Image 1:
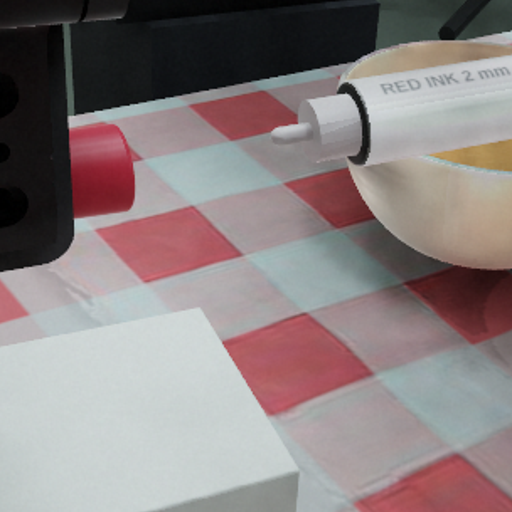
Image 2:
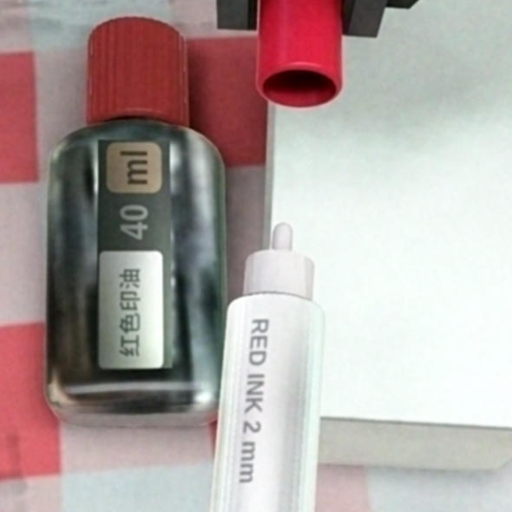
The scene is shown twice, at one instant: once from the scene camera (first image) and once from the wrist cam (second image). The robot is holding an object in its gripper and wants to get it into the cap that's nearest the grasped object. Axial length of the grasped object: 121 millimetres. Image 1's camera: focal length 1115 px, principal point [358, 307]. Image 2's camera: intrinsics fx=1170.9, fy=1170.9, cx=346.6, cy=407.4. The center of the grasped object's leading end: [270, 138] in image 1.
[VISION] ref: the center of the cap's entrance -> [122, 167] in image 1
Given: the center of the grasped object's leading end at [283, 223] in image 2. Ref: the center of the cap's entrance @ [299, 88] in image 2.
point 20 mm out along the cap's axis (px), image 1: [239, 150]
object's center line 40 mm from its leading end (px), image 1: [482, 102]
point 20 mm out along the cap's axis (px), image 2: [298, 204]
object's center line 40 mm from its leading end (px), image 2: [264, 475]
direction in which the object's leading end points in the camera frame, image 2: [0.05, -0.95, 0.30]
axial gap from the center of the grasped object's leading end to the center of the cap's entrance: 24 mm
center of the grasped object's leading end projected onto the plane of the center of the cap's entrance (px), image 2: [285, 79]
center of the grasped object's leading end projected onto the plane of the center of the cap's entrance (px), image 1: [126, 158]

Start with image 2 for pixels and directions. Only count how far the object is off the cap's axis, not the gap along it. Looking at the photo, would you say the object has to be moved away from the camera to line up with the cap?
Yes

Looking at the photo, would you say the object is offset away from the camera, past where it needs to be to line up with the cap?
No

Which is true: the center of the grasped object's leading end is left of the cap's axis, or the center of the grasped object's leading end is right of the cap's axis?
left

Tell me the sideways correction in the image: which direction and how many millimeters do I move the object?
Right, 2 mm

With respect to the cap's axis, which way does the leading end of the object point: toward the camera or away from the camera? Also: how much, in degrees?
away, 4°

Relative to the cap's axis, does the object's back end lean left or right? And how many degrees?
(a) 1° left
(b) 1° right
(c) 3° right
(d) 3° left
d

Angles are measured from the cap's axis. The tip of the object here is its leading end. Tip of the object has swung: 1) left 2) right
2

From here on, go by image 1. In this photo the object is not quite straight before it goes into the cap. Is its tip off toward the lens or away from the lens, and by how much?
Away from the lens, 5°

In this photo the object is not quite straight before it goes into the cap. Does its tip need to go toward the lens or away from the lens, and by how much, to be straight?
Toward the lens, 5°

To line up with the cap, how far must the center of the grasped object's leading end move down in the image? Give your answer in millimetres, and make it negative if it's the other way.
1

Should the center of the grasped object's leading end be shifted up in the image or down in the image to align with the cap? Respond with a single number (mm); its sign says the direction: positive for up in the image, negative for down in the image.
-1

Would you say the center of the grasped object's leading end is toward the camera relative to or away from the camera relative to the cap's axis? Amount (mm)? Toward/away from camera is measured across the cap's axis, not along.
toward, 3 mm

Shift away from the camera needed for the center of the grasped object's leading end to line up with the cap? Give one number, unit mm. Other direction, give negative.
3
